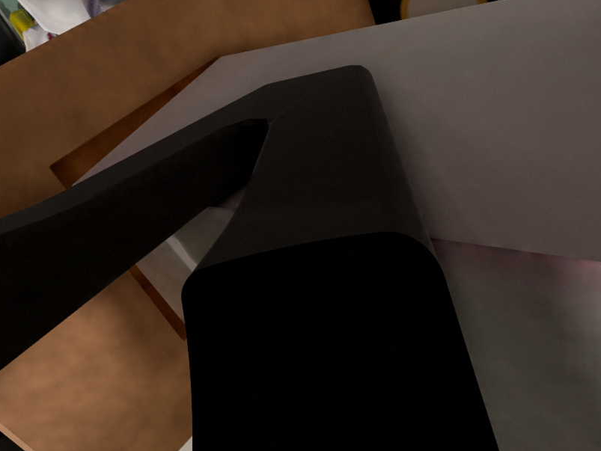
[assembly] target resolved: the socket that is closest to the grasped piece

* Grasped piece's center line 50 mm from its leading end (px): [479, 235]

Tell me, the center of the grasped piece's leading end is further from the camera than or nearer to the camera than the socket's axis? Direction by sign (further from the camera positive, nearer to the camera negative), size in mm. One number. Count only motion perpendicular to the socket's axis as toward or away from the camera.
0
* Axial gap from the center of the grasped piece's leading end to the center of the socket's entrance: 7 mm

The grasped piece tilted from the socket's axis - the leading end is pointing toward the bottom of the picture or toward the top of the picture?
Down

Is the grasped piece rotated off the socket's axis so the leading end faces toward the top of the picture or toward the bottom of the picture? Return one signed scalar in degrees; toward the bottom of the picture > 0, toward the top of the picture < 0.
8
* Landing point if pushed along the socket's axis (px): [201, 203]
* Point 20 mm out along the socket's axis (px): [252, 217]
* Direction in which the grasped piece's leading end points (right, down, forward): [-0.71, -0.05, 0.70]
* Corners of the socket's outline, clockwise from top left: [48, 166], [220, 54], [303, 225], [183, 341]

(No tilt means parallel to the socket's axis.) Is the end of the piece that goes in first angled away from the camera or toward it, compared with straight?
toward

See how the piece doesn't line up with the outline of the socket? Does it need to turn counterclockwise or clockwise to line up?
clockwise
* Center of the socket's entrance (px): [201, 201]
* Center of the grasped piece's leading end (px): [217, 208]
